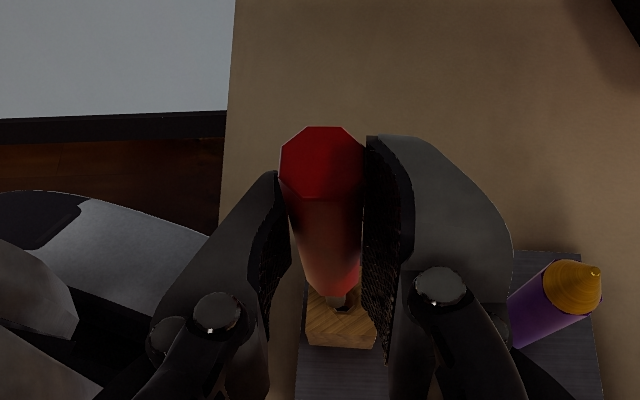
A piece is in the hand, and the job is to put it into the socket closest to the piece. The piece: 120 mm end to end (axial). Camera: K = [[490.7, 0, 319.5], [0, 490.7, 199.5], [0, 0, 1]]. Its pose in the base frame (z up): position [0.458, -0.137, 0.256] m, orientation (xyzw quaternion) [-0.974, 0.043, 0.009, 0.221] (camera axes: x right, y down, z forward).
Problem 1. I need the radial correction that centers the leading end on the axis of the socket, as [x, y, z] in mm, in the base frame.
[3.0, 0.2, 0.0]
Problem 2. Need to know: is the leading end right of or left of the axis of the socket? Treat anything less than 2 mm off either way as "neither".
left
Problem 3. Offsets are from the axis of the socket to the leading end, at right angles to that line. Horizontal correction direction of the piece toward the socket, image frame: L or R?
R
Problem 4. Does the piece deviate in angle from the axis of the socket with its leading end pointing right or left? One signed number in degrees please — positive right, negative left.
1
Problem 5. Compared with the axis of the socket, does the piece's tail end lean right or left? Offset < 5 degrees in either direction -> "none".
none
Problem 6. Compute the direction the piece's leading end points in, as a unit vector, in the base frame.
[0.02, 0.01, -1.00]
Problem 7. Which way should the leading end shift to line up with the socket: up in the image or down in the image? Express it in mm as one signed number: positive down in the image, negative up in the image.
-0.4
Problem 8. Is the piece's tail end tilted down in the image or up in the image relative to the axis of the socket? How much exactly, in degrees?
1 degree down
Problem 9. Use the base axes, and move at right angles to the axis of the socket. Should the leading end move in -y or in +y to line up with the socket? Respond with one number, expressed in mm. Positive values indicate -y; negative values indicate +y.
-0.2
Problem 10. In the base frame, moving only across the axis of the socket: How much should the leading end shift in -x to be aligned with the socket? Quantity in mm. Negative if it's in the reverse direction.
-3.0
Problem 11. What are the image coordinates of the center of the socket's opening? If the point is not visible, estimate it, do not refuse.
(342, 298)
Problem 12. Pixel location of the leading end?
(335, 298)
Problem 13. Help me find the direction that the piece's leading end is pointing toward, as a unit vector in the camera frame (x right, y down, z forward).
[0.05, 0.42, 0.91]
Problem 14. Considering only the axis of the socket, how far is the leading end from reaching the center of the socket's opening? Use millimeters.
Can't tell exactly when looking along the axis: about 0 to 17 mm. A look from the side would help.
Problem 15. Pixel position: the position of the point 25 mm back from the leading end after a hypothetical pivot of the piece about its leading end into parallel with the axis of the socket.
(335, 282)
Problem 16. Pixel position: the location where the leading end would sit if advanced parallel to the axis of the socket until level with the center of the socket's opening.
(335, 299)
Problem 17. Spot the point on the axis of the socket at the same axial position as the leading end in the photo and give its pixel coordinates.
(342, 297)
